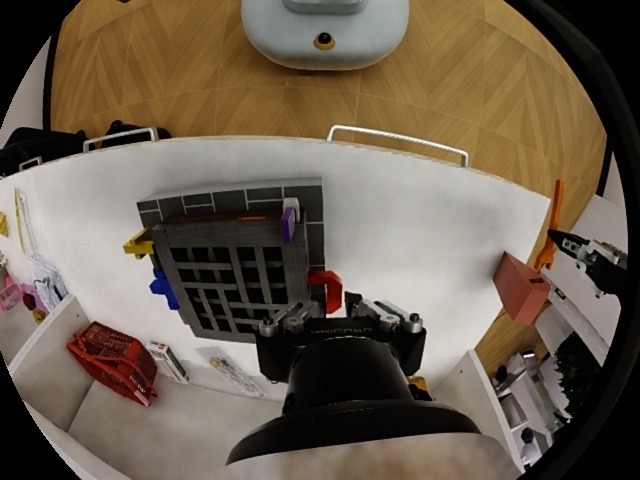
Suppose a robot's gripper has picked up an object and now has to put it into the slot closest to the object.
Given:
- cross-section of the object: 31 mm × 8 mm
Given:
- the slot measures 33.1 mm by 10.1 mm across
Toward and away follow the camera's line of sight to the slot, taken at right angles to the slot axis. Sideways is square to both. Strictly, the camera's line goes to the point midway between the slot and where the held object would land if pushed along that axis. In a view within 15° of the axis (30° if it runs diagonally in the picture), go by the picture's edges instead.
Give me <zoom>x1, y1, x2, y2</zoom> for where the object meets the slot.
<zoom>490, 170, 620, 300</zoom>
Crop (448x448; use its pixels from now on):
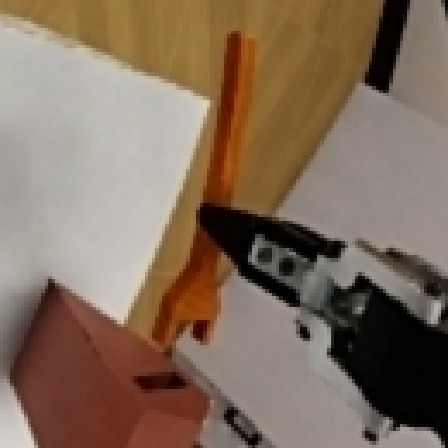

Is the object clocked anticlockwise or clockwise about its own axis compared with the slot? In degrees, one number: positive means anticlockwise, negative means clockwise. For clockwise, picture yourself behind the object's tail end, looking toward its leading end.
-5

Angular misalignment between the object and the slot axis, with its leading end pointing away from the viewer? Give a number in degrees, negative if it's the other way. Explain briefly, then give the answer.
If it were straight, the object would be seen about 71° from end-on
It's seen about 74° from end-on
Its tail end leans 74 - 71 = 3° away from the viewer, so its leading end points toward the viewer
Answer: -3

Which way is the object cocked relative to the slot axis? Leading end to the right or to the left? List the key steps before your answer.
Leading end at (180, 341)
50 mm back along its center line: (215, 211)
If it were straight, that would be at (231, 219)
The difference has a component of 18.5 px to the left
At about 2.5 px/mm, that's 18.5 / 2.5 = 7.4 mm
Its tail end leans asin(7.4 / 50) = 9° that way, so its leading end points to the right
Answer: Right

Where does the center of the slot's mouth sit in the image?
(160, 381)

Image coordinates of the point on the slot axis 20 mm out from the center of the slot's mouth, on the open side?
(182, 336)

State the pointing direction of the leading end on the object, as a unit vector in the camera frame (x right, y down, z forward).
[-0.01, 0.95, 0.32]

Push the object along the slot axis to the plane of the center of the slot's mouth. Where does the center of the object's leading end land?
(160, 381)
